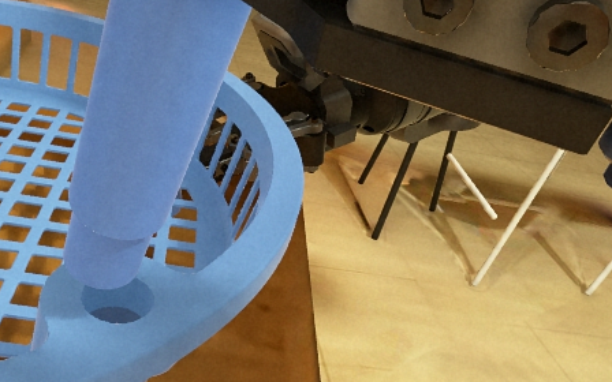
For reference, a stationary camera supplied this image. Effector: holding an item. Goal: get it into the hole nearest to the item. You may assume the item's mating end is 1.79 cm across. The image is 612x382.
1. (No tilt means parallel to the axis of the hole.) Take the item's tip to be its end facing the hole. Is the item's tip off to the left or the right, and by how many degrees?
The left, 8°
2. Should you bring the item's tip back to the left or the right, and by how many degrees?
The right, 8°
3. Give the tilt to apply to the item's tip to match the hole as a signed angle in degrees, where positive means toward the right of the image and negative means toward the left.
+8°
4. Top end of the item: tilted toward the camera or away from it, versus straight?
Toward
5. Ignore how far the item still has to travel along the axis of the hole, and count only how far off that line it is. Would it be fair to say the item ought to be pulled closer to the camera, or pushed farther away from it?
pushed
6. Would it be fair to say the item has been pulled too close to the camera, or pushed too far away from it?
pulled
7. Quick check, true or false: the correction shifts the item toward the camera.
False
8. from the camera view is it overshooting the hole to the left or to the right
to the left
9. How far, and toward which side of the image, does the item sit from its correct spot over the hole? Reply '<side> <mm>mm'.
left 4.9mm
